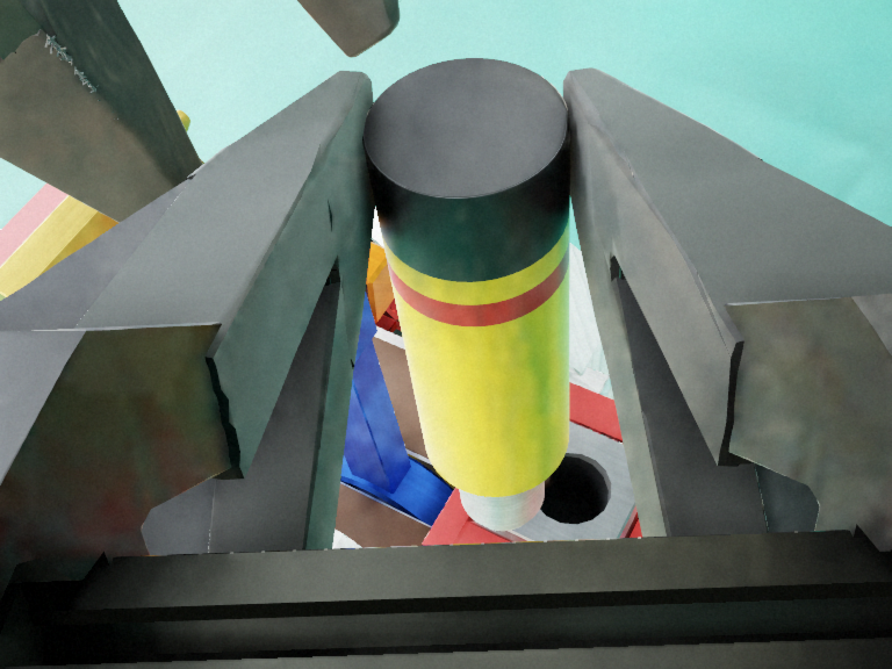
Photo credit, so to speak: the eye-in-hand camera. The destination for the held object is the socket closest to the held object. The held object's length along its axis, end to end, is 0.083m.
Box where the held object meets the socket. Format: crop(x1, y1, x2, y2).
crop(310, 179, 800, 669)
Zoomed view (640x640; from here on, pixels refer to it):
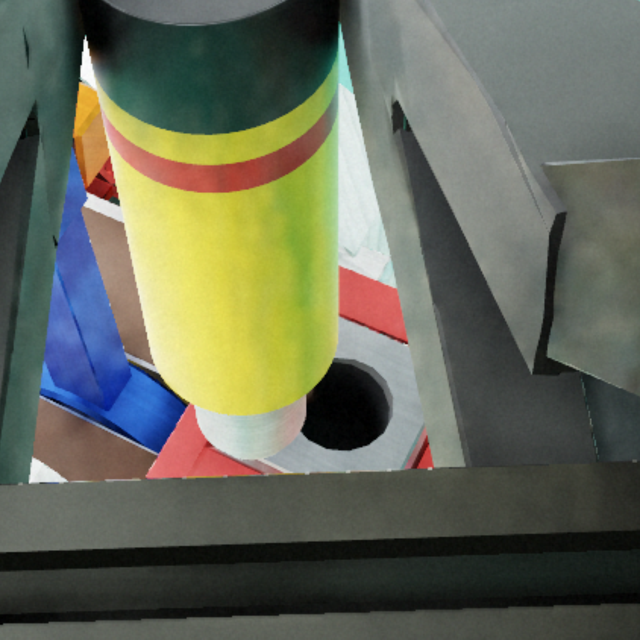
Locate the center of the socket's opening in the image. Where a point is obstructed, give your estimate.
[341, 403]
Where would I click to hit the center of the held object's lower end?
[252, 419]
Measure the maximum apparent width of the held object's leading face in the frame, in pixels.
99 px
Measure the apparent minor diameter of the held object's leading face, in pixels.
88 px
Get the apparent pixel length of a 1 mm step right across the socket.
7.0
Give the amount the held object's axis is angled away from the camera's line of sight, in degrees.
28.4 deg
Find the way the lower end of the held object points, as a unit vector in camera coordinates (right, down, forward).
[0.09, 0.60, 0.79]
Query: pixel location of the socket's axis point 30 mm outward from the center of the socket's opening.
[337, 297]
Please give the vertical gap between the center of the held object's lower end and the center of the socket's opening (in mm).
19.0 mm
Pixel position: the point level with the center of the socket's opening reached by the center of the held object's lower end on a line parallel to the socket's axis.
[261, 478]
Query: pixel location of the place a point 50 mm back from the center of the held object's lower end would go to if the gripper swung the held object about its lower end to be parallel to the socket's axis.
[218, 199]
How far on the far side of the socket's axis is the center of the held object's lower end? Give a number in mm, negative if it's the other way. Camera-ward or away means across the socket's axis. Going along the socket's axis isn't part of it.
-10.5
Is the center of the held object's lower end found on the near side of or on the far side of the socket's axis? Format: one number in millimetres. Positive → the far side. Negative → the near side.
-10.5
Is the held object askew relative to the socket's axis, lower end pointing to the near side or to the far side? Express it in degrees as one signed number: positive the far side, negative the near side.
-2.7
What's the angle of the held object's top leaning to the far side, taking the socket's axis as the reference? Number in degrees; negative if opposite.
+2.7
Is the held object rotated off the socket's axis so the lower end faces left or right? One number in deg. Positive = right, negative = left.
-1.2
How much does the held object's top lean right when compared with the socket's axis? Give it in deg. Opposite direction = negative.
+1.2
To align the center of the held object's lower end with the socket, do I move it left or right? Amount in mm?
right, 12.2 mm
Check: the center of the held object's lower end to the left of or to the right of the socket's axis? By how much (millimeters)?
left, 12.2 mm
